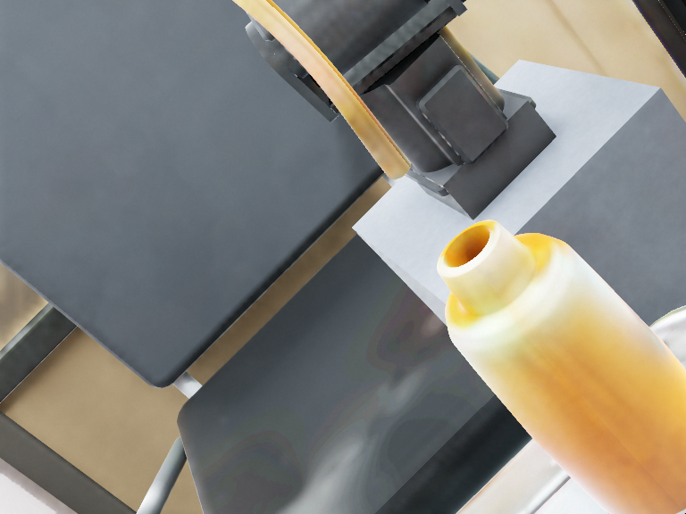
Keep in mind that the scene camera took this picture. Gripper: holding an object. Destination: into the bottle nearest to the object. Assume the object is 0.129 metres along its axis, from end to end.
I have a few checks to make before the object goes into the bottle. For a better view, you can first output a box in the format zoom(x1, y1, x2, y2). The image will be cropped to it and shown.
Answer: zoom(270, 110, 520, 360)
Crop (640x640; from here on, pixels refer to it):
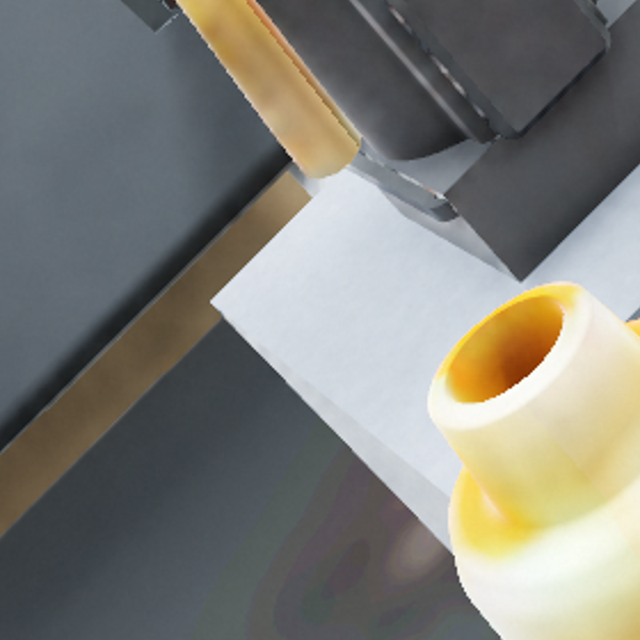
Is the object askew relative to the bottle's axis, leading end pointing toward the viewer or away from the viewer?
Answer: away
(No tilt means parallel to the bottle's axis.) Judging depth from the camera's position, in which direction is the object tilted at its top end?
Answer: Toward the camera's position
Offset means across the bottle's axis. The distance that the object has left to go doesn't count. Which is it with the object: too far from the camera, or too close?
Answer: Too far from the camera, 3 mm.
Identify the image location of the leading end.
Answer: (337, 158)
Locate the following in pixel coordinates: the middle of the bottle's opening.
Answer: (504, 350)
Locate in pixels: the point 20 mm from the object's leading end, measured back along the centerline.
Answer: (212, 28)
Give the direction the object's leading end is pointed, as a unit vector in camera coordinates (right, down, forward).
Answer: [0.62, 0.57, 0.54]
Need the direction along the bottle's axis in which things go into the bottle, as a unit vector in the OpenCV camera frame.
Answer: [0.64, 0.65, 0.41]
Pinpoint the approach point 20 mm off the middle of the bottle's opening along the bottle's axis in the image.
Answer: (385, 219)
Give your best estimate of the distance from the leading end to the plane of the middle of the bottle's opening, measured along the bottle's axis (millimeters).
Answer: 27 mm
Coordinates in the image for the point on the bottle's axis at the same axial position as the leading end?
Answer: (340, 169)
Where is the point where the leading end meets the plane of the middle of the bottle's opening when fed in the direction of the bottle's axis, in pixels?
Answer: (499, 339)
